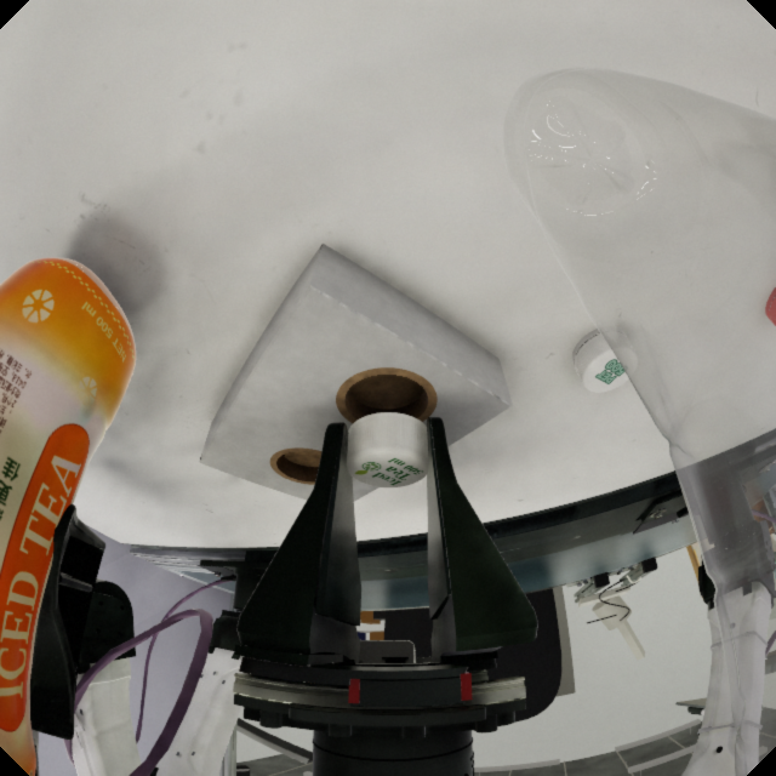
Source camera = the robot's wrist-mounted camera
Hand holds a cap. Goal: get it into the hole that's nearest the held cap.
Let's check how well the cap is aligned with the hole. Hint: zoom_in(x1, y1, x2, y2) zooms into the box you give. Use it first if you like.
zoom_in(350, 330, 520, 500)
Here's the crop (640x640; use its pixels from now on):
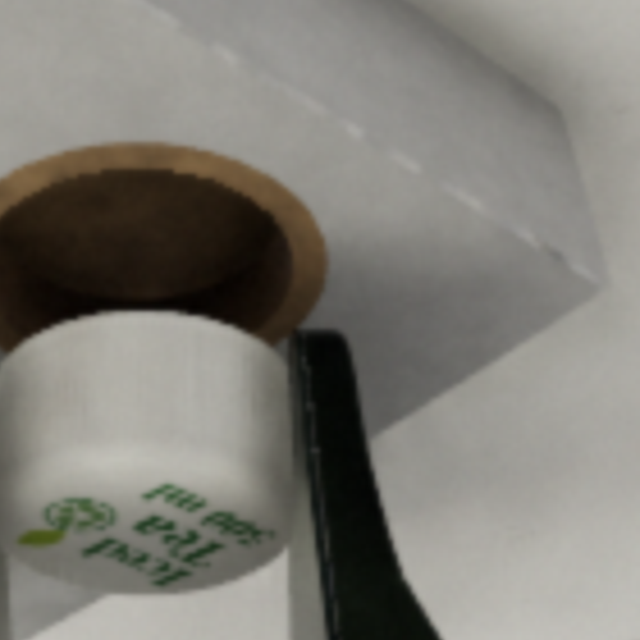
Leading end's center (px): (143, 400)
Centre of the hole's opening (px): (136, 276)
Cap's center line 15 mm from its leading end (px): (143, 532)
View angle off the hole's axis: 51°
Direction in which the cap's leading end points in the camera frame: [0.00, -0.76, 0.65]
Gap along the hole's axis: 10 mm
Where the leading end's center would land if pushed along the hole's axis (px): (142, 323)
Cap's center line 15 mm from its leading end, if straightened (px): (144, 531)
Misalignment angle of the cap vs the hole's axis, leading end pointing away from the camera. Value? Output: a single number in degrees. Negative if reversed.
-1
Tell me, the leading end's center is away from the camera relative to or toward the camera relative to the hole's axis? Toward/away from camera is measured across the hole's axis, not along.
Away
